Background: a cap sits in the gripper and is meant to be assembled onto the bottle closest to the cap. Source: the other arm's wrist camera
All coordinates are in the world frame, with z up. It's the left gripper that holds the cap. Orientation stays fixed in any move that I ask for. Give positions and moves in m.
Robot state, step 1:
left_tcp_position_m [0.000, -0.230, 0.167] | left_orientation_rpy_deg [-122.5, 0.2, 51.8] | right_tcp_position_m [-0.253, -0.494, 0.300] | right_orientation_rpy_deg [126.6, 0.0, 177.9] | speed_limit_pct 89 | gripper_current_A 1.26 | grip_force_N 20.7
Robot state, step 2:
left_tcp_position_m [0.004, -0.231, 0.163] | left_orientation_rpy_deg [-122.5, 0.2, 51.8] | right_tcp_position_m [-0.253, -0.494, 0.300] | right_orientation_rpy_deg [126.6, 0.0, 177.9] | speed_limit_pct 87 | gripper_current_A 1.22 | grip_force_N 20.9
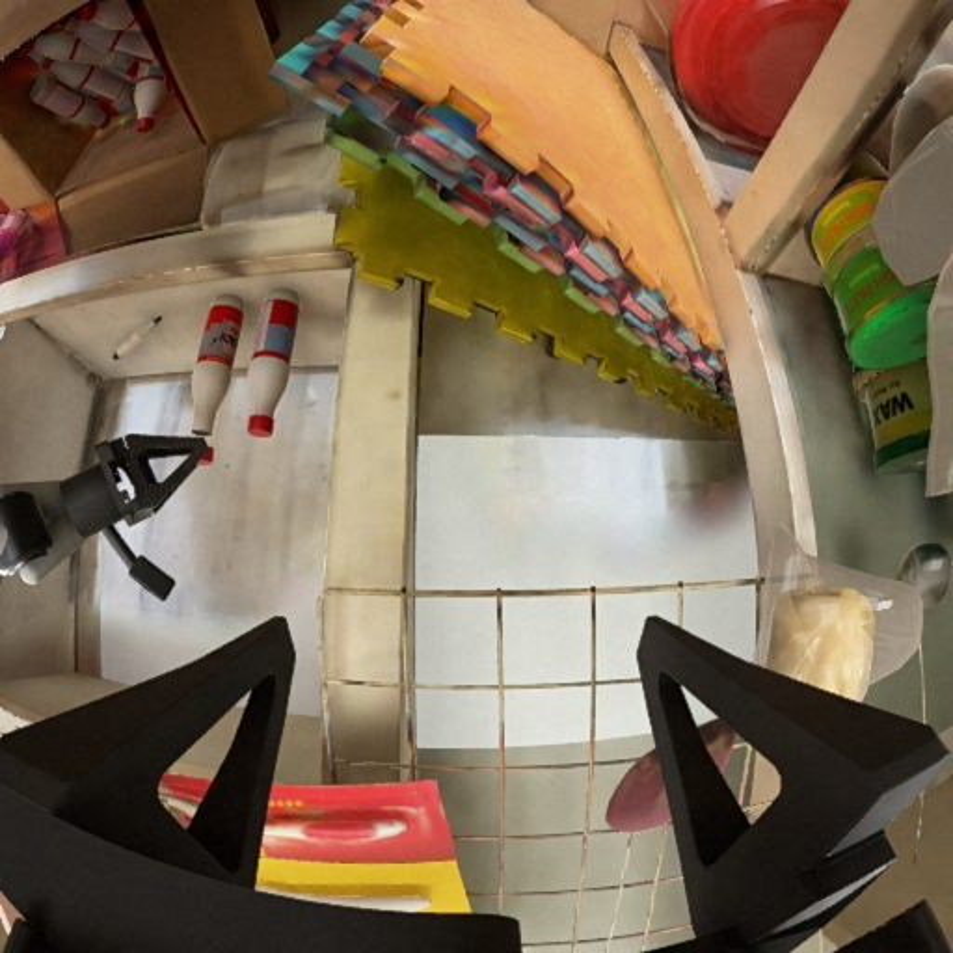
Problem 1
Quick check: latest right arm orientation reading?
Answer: [126.6, 0.0, 177.9]

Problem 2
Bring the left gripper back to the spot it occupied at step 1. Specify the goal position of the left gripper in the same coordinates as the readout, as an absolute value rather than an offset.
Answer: [0.000, -0.230, 0.167]
